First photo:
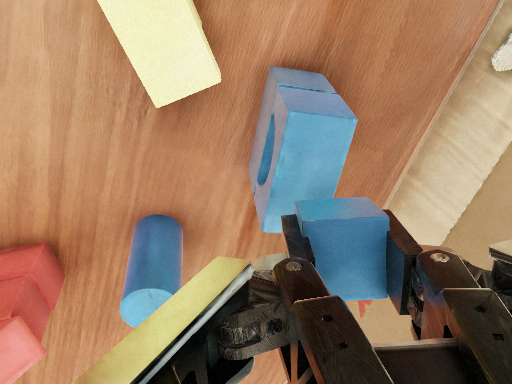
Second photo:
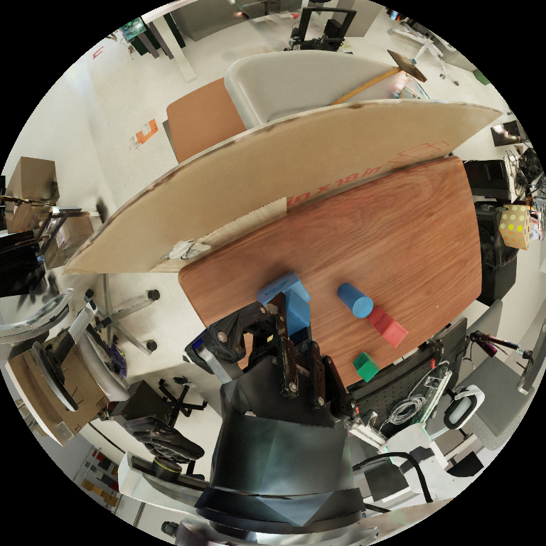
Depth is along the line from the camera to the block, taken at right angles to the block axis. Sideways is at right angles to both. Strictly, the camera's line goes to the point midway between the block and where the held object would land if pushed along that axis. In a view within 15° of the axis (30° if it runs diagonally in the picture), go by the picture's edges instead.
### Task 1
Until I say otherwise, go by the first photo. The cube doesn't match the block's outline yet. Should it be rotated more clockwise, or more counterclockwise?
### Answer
It should be rotated more clockwise.
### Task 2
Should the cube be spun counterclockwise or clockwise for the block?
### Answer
Clockwise
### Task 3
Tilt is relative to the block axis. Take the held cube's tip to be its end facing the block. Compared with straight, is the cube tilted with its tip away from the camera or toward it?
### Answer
It's tilted with its tip away from the camera.
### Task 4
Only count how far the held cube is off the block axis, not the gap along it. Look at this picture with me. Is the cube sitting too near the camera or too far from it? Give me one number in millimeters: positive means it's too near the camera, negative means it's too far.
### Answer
-11.2 mm
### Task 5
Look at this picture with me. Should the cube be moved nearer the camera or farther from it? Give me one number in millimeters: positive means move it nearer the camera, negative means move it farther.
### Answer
+11.2 mm
